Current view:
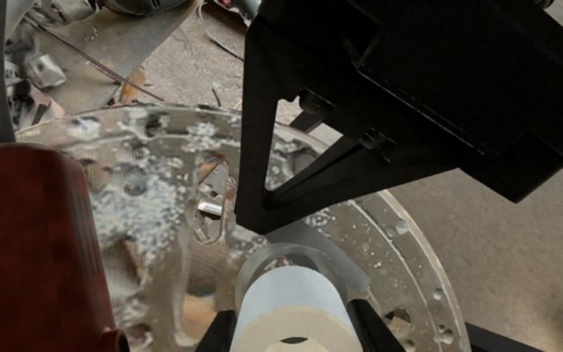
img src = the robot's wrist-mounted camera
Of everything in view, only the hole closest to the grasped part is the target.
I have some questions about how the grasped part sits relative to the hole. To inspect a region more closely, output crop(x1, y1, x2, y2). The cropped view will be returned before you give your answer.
crop(150, 112, 390, 352)
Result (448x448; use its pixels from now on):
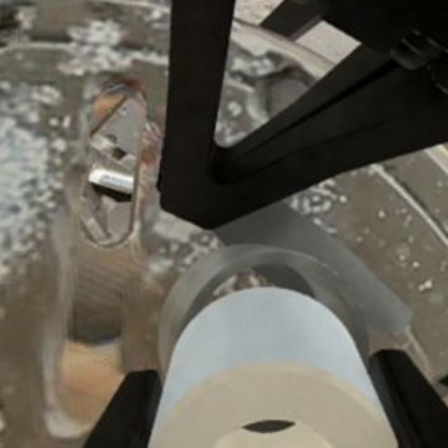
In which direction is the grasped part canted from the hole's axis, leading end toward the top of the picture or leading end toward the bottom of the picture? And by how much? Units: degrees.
Up, 11°
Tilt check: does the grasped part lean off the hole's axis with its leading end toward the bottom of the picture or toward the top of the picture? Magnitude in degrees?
Up, 11°
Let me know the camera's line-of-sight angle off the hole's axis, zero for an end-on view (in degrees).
22°
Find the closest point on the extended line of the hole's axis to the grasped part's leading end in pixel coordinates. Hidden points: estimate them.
[286, 363]
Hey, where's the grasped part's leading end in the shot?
[265, 378]
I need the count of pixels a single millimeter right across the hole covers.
5.0
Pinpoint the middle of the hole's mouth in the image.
[276, 355]
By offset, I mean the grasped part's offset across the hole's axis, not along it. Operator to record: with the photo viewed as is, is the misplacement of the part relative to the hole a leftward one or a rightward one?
Leftward
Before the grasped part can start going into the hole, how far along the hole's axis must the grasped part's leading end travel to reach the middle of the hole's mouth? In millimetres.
6 mm
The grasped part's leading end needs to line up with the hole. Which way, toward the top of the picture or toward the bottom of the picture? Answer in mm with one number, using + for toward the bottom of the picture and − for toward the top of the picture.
-2
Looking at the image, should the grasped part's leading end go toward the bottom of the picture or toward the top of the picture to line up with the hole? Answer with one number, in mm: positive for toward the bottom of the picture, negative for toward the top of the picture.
-2
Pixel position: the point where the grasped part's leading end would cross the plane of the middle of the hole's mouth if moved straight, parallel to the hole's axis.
[255, 369]
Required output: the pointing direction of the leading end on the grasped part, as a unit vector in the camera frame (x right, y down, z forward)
[0.00, -0.05, 1.00]
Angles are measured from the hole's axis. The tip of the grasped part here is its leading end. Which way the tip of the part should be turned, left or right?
It should be turned to the left.
